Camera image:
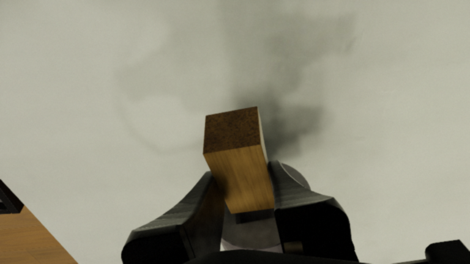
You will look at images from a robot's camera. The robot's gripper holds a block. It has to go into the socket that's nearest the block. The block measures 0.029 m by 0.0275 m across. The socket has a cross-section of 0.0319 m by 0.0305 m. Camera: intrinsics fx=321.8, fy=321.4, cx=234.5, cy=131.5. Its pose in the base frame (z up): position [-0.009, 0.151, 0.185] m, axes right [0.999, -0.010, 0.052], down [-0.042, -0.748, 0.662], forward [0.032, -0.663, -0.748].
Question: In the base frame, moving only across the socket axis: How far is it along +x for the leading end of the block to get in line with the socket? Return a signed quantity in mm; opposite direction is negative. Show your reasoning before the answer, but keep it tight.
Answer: Move right ≈ 2.2 mm, along [0.97, 0.21, -0.14]
Move farther from the camera ≈ -1.9 mm, along [-0.14, -0.03, -0.99]
x: 2.2 × 0.97 + -1.9 × -0.14 = 2.4 mm
Answer: +2.4

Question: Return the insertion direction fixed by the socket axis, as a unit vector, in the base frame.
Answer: [0.22, -0.98, 0.00]

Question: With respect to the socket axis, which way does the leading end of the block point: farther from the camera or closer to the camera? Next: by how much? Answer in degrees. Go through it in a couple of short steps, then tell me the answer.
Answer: Leading end at (252, 191)
50 mm back along its center line: (234, 139)
If it were straight, that would be at (235, 135)
The difference has a component of 3.9 px closer to the camera
At about 1.26 px/mm, that's 3.9 / 1.26 = 3.1 mm
Its rear end leans asin(3.1 / 50) = 4° that way, so its leading end points farther from the camera
Answer: 4 degrees farther

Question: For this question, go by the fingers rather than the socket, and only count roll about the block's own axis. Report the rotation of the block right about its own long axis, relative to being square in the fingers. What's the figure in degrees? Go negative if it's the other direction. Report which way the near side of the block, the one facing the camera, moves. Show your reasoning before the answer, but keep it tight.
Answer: Across its leading end, its midline runs from (230, 194) to (275, 188)
Square in the fingers, that would run from (230, 195) to (275, 187)
So it's rolled about 2° left
Answer: -2

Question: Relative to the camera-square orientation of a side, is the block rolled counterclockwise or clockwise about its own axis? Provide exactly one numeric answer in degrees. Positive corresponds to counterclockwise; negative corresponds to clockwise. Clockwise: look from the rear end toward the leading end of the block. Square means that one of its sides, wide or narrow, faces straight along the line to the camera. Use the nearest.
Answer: -13

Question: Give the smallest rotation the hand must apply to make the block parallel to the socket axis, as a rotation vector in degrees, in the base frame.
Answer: [-4, -1, 0]

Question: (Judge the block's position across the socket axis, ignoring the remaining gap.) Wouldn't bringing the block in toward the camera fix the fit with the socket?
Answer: Yes

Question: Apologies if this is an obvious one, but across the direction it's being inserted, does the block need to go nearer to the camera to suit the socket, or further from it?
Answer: nearer

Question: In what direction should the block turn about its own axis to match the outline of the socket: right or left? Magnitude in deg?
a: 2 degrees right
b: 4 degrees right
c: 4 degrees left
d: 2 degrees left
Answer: b
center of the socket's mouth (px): (258, 199)
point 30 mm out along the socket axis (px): (249, 169)
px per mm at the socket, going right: 1.6
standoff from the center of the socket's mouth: 7.1 mm
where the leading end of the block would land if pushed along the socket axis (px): (254, 198)
